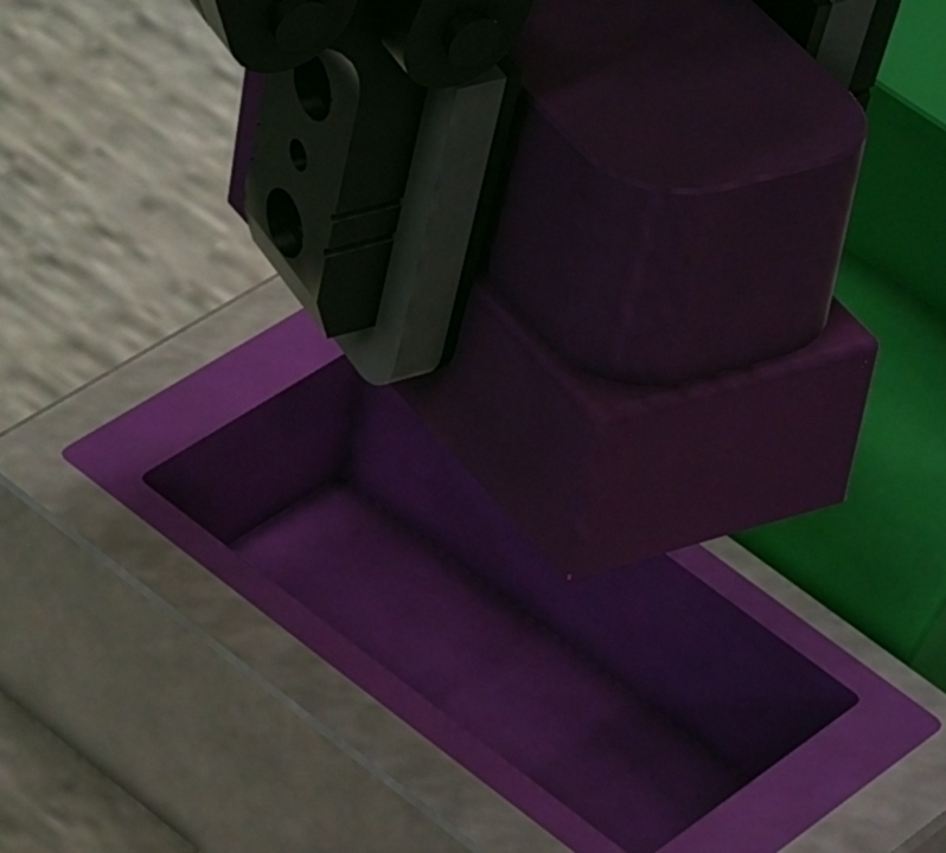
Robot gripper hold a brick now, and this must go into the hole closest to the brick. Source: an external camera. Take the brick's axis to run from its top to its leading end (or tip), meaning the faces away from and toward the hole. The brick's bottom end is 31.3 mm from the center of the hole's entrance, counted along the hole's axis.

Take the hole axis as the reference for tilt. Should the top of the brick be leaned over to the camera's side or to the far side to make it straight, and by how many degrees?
To the camera's side, 4 degrees.
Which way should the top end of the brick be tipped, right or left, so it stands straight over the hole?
It should be tipped right.
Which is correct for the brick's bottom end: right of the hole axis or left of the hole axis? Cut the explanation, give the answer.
left
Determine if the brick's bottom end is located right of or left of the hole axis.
left
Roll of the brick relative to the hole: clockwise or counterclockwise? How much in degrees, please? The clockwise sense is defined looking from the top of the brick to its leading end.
clockwise, 17 degrees
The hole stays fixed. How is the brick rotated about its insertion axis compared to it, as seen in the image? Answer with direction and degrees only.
clockwise 17 degrees
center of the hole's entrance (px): (498, 587)
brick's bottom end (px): (528, 345)
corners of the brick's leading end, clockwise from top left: (222, 199), (493, 134), (850, 500), (567, 583)
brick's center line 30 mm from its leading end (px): (573, 81)
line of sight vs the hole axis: 47 degrees
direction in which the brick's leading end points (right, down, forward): [-0.13, 0.79, 0.60]
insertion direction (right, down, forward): [-0.17, 0.73, 0.66]
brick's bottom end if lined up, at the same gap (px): (556, 349)
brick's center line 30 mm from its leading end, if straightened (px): (587, 97)
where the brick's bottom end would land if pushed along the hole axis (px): (470, 583)
